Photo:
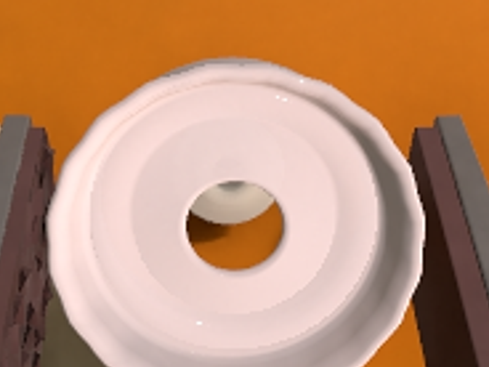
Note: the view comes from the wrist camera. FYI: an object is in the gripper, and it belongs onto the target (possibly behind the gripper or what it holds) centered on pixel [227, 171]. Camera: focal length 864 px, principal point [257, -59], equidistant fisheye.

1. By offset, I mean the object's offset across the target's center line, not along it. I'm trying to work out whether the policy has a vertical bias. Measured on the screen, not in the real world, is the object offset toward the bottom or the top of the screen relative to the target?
Bottom

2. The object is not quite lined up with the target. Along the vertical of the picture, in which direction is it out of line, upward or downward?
Downward

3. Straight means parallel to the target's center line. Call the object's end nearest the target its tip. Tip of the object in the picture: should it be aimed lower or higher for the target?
lower
